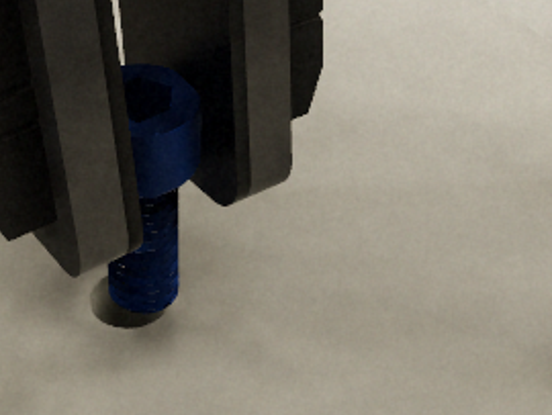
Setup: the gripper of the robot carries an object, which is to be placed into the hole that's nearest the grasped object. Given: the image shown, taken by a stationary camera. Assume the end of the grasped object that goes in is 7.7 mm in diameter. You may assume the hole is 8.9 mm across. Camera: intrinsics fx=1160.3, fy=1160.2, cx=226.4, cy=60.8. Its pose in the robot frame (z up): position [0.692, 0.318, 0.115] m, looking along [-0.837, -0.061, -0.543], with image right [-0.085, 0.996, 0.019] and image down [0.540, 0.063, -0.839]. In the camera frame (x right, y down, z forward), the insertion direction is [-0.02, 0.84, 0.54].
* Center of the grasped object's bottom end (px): [143, 289]
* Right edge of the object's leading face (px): [179, 288]
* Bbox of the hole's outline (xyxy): [90, 270, 168, 326]
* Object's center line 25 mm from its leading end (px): [139, 109]
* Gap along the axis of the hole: 4.3 mm
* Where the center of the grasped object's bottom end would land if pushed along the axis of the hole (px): [144, 317]
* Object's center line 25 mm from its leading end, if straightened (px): [138, 104]

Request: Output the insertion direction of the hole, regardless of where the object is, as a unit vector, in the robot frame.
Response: [0.00, 0.00, -1.00]

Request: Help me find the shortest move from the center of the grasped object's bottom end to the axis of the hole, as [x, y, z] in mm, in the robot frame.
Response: [-3.0, -2.2, 0.0]

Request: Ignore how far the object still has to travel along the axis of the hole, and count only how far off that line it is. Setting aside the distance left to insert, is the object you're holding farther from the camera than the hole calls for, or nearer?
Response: Nearer

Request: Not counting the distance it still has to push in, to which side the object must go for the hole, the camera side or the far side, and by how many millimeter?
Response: To the far side, 3.3 mm.

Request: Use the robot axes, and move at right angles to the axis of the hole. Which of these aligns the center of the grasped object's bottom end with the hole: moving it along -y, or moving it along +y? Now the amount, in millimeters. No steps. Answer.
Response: -y, 2.2 mm

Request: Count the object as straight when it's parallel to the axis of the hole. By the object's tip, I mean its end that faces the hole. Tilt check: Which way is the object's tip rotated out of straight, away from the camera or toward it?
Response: The tip is rotated 2° away from the camera.

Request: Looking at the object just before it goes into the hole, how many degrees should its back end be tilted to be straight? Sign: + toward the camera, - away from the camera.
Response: -2°

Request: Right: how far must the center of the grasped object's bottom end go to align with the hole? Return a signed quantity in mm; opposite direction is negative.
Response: -1.6

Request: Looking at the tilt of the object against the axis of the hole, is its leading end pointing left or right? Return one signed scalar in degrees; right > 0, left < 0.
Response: 0

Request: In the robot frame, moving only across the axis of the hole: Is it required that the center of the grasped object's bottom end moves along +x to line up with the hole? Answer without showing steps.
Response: No
